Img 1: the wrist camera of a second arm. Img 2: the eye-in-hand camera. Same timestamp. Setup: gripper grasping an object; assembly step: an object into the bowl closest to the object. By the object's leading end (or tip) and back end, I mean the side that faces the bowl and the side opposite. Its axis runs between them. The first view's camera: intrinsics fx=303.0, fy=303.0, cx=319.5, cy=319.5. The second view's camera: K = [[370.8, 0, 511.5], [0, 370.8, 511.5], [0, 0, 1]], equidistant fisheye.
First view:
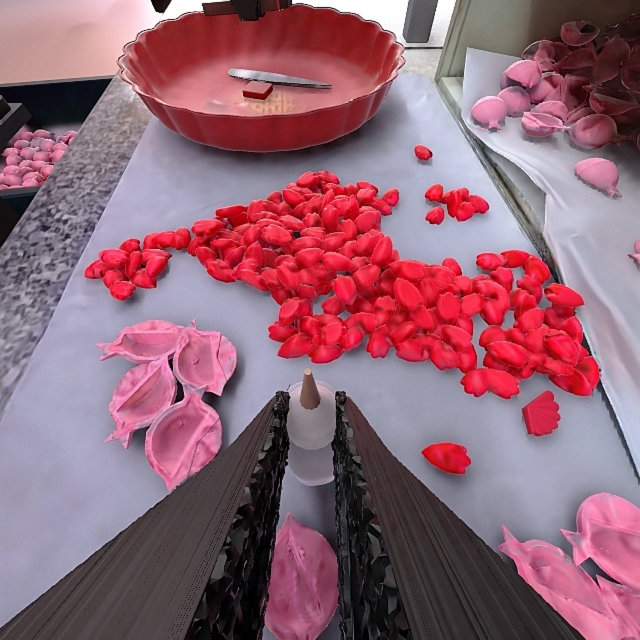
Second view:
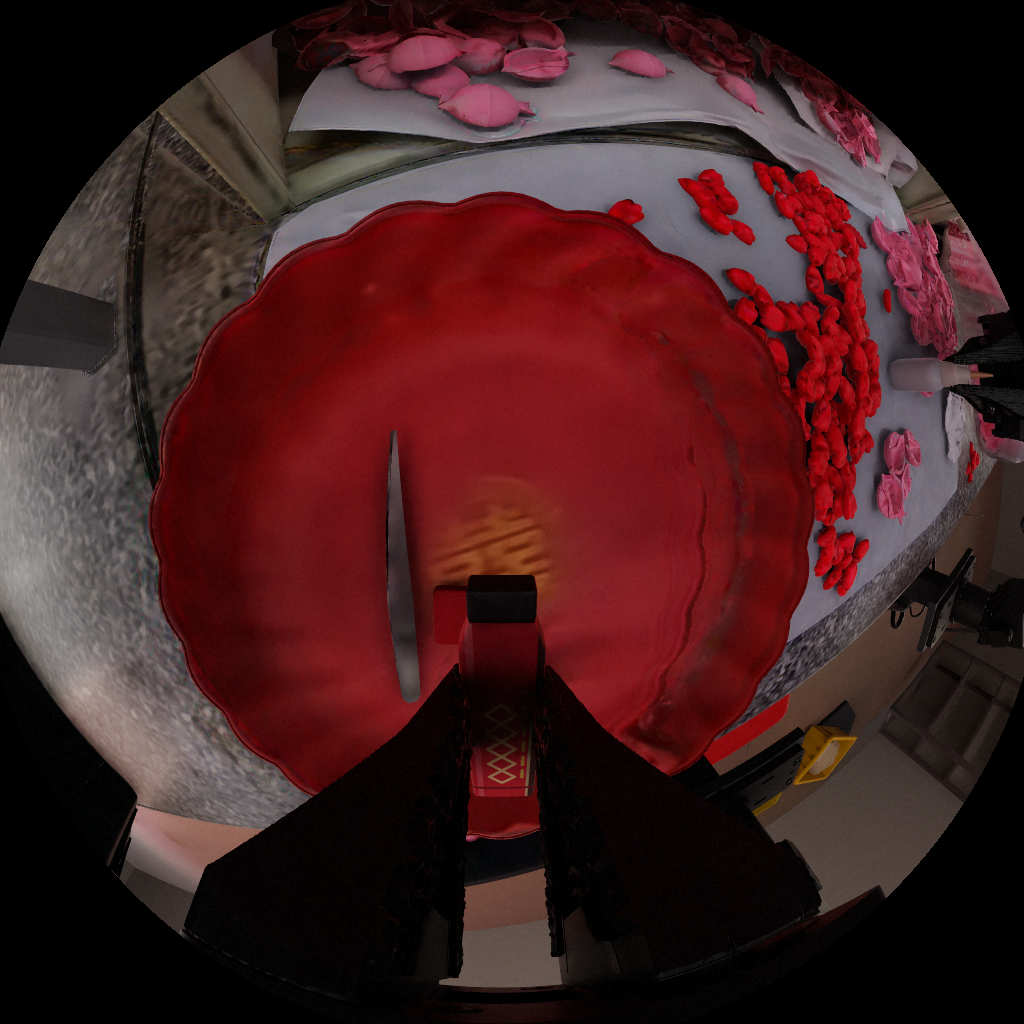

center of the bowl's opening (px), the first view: (265, 47)
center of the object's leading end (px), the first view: (248, 12)
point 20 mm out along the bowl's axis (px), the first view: (261, 17)
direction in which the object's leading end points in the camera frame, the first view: [0.08, 0.61, 0.78]
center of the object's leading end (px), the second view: (502, 701)
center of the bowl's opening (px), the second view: (505, 620)
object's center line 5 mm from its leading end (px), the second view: (502, 715)
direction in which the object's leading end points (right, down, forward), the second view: [-0.02, -0.30, 0.95]
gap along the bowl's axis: 21.6 mm
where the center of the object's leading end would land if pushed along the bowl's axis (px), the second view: (495, 656)
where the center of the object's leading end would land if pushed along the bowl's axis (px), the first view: (253, 44)
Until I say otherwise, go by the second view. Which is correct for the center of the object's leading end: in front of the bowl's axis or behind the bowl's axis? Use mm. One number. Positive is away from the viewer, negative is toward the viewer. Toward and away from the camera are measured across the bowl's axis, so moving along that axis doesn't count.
12.1
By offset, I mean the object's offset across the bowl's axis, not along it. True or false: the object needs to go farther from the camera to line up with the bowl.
False
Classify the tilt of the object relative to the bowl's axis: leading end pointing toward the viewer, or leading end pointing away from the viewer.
toward
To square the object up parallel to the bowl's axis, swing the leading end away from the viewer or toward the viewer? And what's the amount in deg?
6° away
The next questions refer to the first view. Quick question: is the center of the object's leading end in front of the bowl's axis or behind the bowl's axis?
behind
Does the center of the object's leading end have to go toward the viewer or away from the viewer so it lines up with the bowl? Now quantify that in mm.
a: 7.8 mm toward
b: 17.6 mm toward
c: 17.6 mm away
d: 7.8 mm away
a
